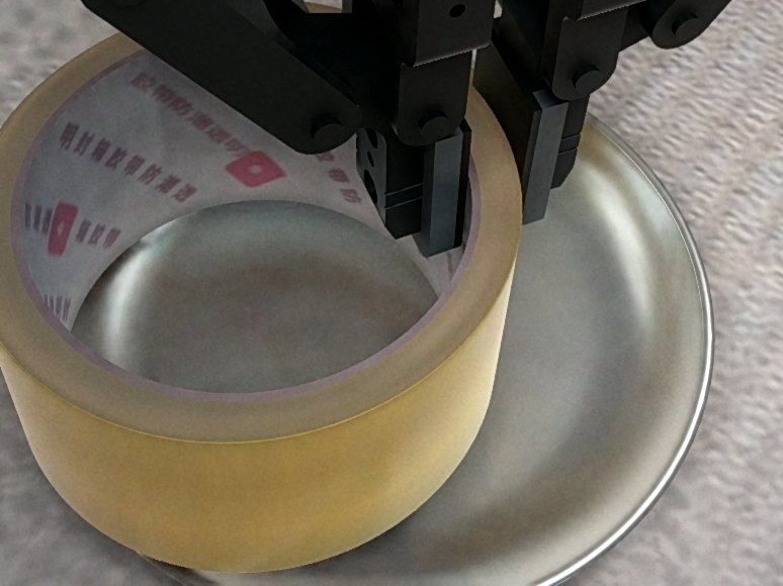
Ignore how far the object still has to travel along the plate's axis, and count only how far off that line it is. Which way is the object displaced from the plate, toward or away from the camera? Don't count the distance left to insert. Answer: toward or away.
toward
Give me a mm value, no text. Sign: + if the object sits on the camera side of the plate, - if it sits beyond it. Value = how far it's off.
12
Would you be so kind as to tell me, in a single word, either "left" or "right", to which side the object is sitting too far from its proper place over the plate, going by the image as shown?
left
